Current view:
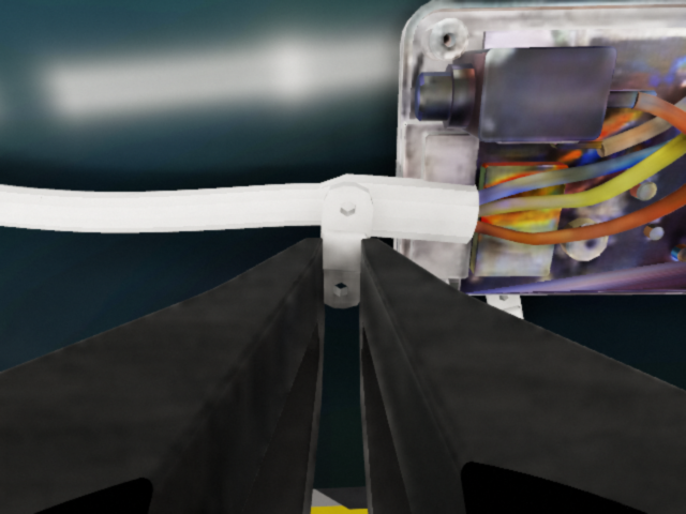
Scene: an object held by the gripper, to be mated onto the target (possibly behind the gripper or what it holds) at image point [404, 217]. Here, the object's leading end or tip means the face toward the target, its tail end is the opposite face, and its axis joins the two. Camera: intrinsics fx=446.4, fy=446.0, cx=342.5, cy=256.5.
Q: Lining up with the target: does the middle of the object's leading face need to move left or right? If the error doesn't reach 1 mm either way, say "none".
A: Right
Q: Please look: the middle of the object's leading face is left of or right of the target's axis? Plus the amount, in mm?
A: Left, 11.0 mm
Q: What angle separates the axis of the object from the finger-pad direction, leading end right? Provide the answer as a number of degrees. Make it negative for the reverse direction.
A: 0.2
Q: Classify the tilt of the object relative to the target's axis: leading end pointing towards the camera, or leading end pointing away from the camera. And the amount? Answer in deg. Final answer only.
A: Away, 1.2 degrees
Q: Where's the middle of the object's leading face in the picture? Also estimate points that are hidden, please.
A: [344, 244]
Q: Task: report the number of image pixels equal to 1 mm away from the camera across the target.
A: 5.1
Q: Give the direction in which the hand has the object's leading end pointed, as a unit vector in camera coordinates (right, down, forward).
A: [0.02, -0.38, 0.93]
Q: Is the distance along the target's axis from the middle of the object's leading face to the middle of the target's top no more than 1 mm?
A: No
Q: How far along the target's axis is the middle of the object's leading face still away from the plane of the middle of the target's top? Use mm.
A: 10.2 mm
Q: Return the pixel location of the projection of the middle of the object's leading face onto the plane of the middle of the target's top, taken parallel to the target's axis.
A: [345, 223]
